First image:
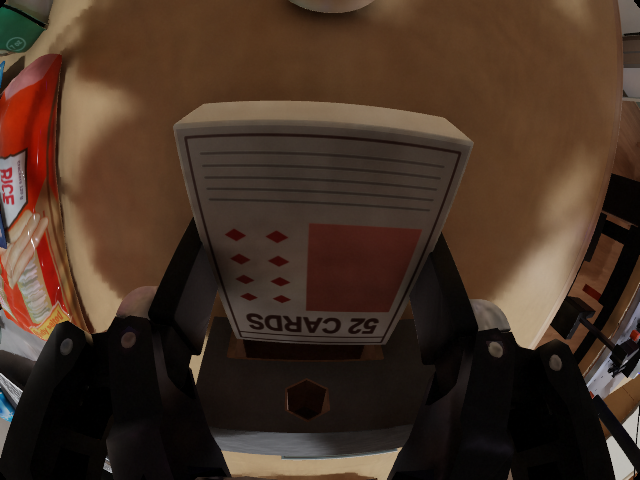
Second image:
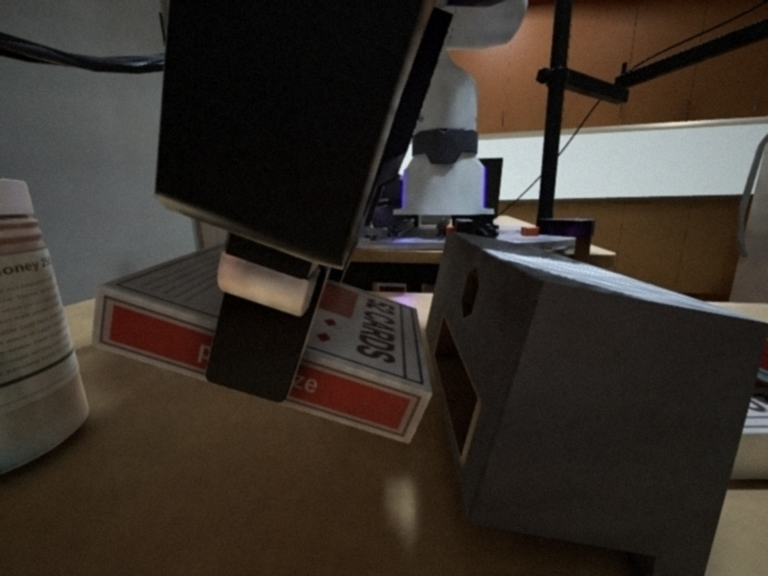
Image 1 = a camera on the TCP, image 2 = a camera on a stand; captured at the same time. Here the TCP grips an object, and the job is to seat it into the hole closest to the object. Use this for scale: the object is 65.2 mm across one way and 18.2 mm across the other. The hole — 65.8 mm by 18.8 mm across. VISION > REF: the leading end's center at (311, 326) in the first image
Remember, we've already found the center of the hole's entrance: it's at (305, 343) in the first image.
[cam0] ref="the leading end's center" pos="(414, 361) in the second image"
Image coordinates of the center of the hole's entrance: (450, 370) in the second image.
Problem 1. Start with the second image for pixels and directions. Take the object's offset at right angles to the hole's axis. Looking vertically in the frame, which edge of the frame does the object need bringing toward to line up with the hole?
The bottom edge

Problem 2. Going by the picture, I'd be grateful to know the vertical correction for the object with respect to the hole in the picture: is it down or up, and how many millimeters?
Down, 0.9 mm

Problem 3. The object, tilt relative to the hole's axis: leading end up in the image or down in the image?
Down

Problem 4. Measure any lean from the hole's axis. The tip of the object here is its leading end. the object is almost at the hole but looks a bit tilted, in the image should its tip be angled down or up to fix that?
its tip should be angled up.

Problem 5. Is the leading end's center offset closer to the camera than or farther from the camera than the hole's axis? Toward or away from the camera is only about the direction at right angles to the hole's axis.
Farther

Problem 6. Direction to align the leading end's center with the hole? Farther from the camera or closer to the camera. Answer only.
Closer

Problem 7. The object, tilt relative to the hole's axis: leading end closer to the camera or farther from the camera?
Farther

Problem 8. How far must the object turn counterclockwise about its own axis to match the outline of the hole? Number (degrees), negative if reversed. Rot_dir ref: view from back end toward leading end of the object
3

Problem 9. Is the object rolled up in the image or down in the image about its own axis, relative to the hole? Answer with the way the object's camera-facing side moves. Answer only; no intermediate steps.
Down
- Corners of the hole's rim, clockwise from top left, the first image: (240, 325), (369, 327), (376, 358), (234, 356)
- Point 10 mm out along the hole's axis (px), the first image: (306, 330)
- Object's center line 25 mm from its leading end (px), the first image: (313, 293)
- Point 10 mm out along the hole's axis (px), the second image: (422, 365)
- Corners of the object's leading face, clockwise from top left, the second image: (417, 308), (433, 393), (409, 445), (403, 342)
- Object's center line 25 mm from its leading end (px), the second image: (349, 339)
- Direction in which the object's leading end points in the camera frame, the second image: [0.94, 0.32, 0.07]
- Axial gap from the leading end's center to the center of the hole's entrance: 13.1 mm
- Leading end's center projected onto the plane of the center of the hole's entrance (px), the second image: (449, 367)
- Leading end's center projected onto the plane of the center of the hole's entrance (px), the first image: (310, 343)

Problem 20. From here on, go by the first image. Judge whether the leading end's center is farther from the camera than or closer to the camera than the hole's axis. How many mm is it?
0.2 mm farther

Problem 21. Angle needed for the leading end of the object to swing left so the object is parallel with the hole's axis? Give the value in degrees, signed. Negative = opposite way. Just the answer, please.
1
